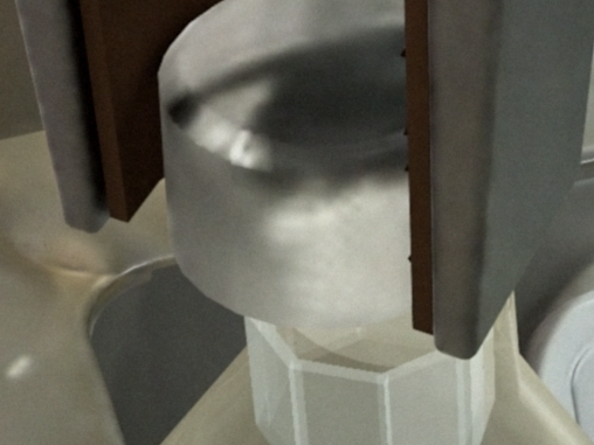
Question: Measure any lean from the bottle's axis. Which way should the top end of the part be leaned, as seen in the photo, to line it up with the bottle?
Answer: Left
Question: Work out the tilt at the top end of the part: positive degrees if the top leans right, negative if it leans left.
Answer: +2.3°
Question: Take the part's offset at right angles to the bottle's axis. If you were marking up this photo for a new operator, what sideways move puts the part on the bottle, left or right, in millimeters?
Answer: Right, 4 mm
